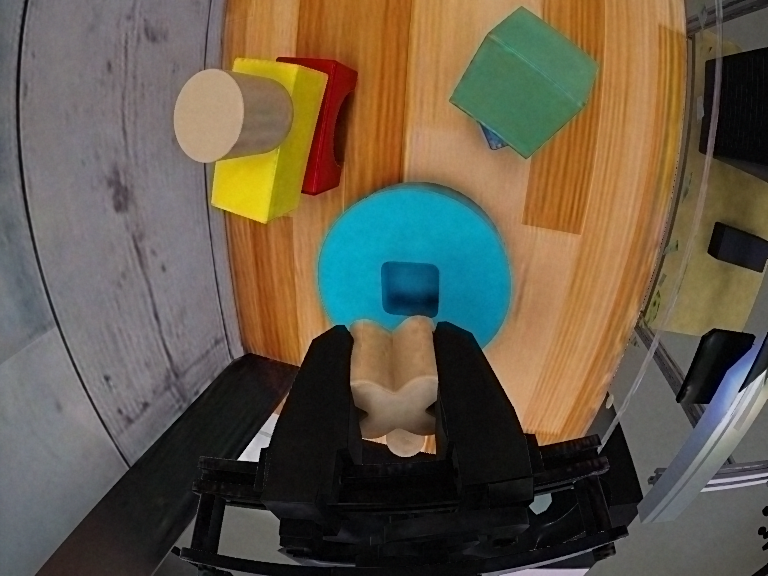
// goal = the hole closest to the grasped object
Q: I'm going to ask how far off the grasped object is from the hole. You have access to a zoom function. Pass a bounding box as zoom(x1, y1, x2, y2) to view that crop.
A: zoom(240, 230, 540, 530)
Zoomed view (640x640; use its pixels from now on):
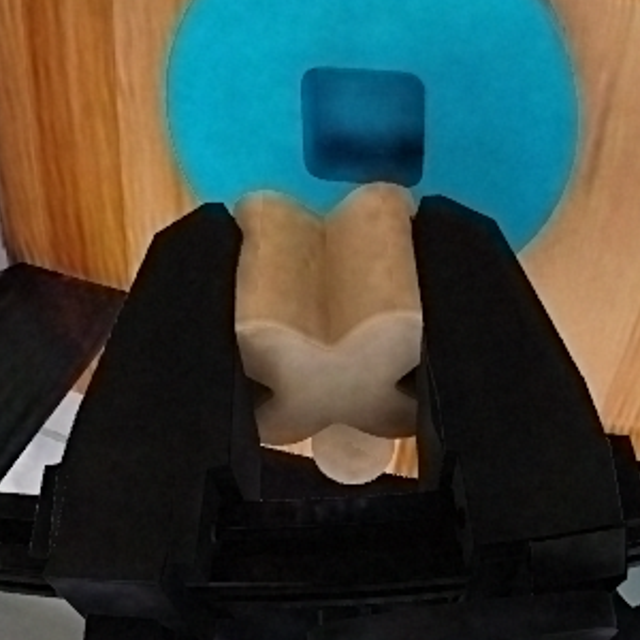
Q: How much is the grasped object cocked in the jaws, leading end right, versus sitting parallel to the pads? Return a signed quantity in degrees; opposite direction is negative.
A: 0
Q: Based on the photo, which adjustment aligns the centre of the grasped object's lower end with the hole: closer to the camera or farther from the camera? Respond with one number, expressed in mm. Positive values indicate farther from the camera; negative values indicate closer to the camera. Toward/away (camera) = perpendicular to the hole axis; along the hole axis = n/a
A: 4.5
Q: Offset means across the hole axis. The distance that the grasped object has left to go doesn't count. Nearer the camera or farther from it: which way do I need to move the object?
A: Farther from it.
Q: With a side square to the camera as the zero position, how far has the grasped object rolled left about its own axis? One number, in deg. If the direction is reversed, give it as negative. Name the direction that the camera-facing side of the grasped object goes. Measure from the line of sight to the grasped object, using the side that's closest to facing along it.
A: 2
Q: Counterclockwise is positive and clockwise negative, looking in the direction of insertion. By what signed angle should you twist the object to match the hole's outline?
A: -2°
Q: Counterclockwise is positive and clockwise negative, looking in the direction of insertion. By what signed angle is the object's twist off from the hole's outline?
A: +2°
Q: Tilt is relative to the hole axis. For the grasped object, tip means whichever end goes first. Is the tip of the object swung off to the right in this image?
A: No.
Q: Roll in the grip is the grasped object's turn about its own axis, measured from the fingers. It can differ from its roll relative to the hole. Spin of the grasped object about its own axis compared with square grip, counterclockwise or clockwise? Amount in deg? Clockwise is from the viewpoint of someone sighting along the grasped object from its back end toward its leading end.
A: Counterclockwise, 1 degree
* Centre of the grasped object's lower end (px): (327, 255)
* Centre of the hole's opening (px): (362, 128)
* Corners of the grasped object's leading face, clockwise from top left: (227, 192), (413, 178), (413, 308), (252, 320)
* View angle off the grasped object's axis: 43 degrees
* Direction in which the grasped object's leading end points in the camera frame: [-0.01, -0.54, 0.84]
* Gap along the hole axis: 52.6 mm
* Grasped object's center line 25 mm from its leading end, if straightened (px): (281, 366)
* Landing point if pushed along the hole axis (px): (382, 115)
